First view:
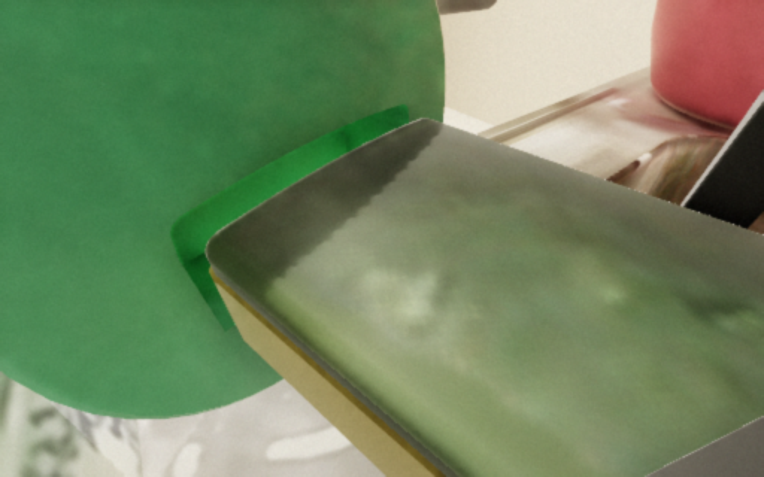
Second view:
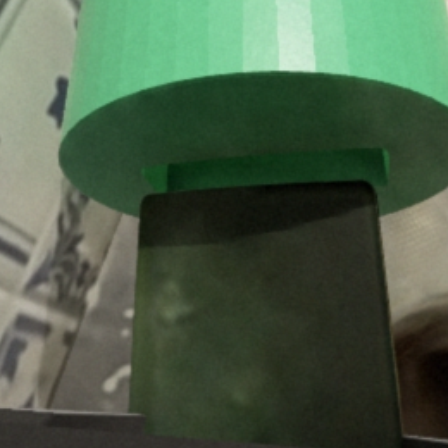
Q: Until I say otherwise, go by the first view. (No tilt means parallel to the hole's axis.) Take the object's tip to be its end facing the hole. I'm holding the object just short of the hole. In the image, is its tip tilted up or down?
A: Up
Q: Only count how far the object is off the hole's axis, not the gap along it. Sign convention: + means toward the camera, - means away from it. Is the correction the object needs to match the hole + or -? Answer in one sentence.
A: The correction is -.
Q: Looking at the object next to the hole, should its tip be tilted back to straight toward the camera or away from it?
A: Its tip should be tilted back away from the camera.
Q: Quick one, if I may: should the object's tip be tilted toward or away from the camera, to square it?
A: Away
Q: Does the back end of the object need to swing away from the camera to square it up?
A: No
